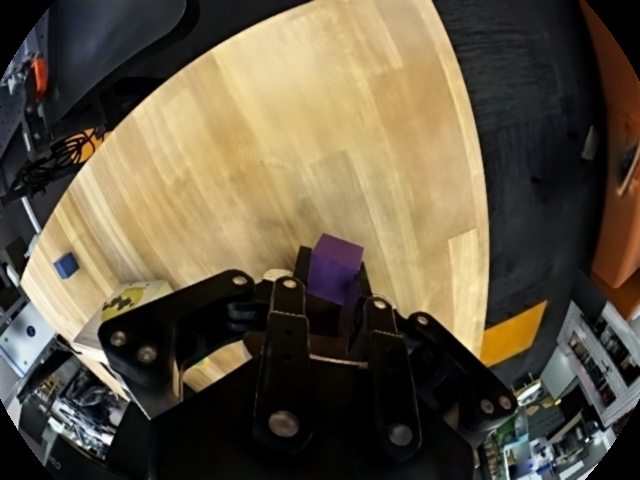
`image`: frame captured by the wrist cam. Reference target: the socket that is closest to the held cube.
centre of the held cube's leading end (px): (327, 285)
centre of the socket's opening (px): (319, 317)
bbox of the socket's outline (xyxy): [293, 298, 343, 337]
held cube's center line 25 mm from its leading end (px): (339, 250)
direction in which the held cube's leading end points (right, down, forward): [-0.25, 0.84, 0.48]
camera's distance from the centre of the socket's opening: 14.5 cm
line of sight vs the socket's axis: 44°
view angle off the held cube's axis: 52°
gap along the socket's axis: 14 mm
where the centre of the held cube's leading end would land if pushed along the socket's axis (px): (324, 302)

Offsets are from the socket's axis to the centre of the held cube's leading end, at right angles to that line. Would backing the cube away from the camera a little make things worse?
Yes

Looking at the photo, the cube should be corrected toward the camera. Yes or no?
Yes

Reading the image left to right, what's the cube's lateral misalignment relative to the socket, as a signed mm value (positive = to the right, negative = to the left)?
+1 mm

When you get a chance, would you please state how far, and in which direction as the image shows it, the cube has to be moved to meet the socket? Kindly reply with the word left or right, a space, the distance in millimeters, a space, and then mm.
left 1 mm

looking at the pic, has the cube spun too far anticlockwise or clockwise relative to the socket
clockwise

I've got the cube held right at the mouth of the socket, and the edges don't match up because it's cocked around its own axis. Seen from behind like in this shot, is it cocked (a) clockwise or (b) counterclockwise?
a

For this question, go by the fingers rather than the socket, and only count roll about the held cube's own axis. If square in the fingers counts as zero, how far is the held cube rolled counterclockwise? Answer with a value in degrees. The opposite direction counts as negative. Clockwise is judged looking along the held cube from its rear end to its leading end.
-12
